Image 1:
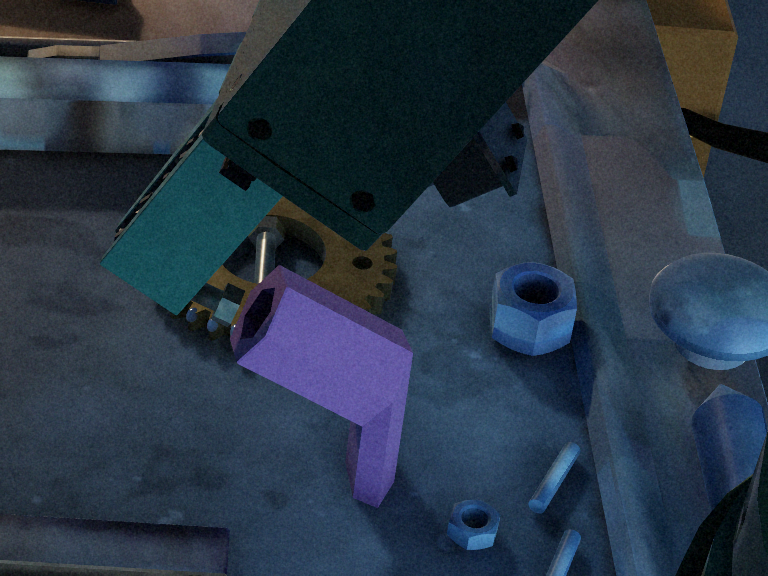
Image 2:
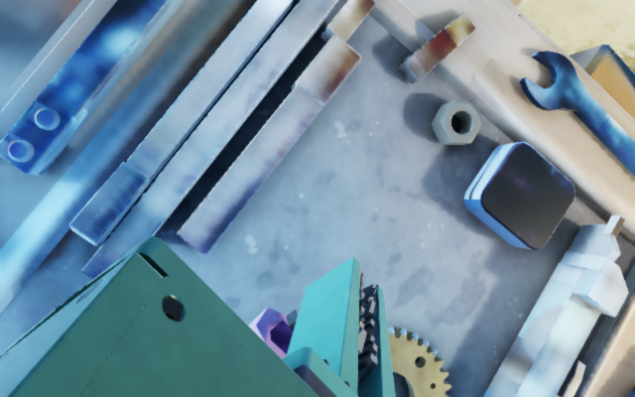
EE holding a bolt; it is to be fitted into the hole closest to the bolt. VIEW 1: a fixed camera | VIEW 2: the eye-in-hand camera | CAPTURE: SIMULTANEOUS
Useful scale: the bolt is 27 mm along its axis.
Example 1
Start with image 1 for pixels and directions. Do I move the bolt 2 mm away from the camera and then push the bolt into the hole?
No. That move goes the wrong way. Tilt the bolt's tail end 2.7 degrees up in the image and 14.8 degrees toward the camera, pivoting on its leading end. Move the bolt 2 mm toward the camera. Then guide it straight in.
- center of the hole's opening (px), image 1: (257, 313)
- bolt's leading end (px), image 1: (236, 308)
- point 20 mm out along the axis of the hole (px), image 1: (193, 280)
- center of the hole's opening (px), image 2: (284, 336)
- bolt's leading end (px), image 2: (294, 326)
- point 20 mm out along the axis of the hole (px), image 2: (316, 307)
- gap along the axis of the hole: 5 mm
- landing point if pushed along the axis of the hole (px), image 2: (287, 333)
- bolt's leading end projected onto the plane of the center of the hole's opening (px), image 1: (252, 317)
